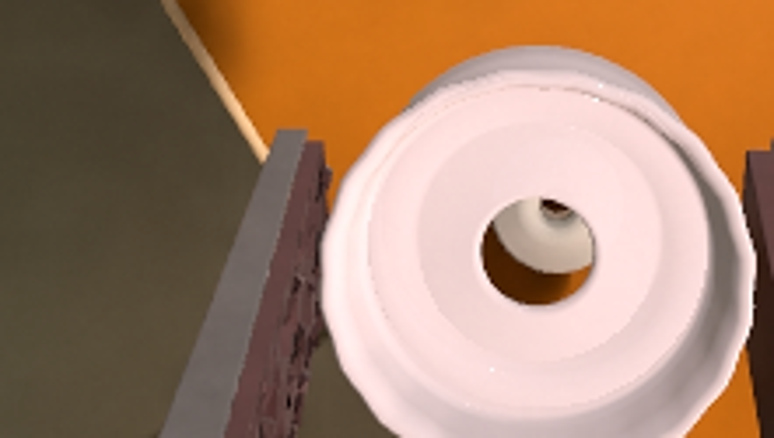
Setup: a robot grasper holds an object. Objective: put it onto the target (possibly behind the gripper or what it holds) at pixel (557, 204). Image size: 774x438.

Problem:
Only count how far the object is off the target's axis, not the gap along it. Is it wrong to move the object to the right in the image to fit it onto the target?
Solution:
No

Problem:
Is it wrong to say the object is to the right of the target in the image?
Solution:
Yes

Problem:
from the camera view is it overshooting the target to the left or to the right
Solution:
to the left

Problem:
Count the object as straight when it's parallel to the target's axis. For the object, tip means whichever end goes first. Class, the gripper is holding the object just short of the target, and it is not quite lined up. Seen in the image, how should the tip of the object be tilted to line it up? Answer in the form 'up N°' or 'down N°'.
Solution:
down 12.6°

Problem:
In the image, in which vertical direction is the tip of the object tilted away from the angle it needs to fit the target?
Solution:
Up
